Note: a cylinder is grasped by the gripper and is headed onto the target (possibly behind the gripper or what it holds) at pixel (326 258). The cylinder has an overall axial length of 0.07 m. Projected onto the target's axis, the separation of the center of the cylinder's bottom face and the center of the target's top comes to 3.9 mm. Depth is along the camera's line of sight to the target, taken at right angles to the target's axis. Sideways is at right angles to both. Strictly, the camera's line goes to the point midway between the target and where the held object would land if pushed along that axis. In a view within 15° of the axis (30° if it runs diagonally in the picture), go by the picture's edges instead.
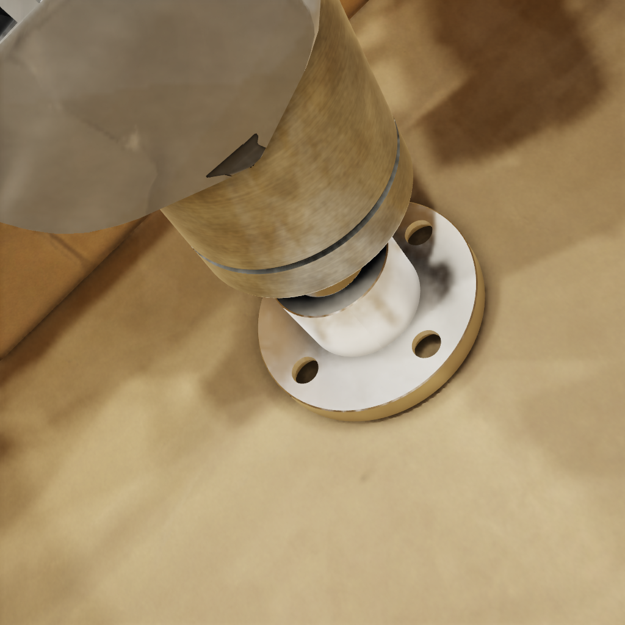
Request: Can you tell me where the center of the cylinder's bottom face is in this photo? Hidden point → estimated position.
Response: x=302, y=198

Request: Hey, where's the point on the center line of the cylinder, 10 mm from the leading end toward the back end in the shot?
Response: x=285, y=172

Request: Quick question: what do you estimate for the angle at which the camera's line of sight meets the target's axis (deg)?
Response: 39.7°

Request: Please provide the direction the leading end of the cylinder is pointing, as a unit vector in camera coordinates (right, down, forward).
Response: [0.35, 0.48, 0.80]

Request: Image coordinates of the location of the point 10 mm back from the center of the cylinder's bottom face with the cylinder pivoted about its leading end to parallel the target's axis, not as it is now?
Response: x=282, y=173

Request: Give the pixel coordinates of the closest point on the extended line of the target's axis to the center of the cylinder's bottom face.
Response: x=319, y=249

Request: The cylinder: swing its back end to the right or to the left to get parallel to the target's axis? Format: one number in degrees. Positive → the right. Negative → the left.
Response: -4.3

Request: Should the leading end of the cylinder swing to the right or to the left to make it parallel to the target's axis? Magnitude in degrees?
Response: right, 4.3°

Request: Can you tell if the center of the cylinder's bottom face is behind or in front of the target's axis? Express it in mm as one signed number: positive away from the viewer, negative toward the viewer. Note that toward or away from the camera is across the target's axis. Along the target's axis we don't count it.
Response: +14.5

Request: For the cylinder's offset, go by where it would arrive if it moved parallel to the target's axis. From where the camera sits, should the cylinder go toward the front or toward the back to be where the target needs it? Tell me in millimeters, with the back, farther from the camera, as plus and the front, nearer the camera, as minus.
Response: -14.5 mm

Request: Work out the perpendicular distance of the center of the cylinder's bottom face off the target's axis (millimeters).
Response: 15.1 mm
